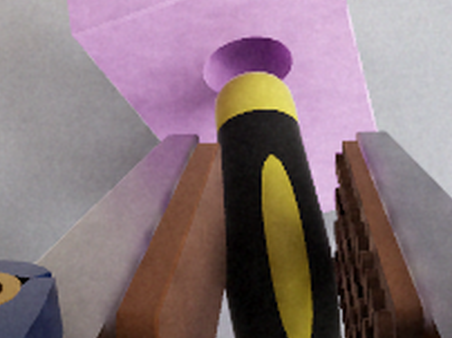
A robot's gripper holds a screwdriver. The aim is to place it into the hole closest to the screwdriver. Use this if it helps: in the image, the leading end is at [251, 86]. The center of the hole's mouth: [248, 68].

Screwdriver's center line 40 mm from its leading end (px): [284, 310]
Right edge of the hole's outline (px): [292, 58]
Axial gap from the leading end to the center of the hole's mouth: 4 mm
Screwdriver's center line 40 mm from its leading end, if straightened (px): [300, 308]
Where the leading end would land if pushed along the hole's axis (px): [247, 68]
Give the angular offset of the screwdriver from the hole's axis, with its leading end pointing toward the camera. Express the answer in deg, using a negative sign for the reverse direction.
-1
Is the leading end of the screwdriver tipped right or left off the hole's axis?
Right
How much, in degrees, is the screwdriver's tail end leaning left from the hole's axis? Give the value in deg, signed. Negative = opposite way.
+3
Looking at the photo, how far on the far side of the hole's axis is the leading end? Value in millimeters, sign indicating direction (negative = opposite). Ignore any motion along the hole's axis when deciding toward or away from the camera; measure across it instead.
0
